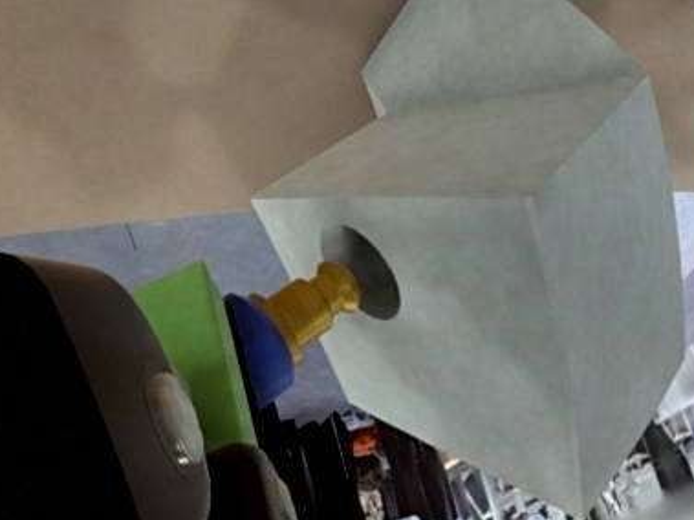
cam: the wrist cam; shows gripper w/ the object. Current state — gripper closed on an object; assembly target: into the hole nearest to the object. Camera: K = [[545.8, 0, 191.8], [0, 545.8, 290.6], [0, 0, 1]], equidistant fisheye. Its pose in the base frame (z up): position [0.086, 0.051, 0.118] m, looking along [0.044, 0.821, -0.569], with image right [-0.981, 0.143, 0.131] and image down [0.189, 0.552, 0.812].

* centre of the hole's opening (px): [358, 273]
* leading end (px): [345, 281]
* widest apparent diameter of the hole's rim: 114 px
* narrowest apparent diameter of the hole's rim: 54 px
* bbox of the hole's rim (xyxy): [320, 223, 400, 320]
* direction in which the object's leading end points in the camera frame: [0.83, -0.52, 0.21]
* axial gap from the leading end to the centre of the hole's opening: 4 mm
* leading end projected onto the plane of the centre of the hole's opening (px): [362, 268]
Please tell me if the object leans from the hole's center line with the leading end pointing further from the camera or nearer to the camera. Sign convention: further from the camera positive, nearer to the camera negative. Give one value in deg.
-1
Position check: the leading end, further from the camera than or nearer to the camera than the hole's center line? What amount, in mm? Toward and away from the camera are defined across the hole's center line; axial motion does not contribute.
2 mm nearer
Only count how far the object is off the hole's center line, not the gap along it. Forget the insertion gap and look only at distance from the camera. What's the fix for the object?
Move it away from the camera.
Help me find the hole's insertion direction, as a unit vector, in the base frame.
[-0.89, 0.00, -0.46]
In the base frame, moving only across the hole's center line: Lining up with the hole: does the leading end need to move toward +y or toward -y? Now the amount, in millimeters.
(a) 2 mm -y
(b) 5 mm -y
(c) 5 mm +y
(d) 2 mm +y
d
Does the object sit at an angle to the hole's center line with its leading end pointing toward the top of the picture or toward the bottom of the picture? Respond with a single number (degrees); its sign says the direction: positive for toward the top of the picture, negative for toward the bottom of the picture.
-2
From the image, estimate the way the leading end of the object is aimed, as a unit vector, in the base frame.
[-0.90, 0.00, -0.43]
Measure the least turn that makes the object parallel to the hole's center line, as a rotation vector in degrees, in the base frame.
[0, -2, 0]
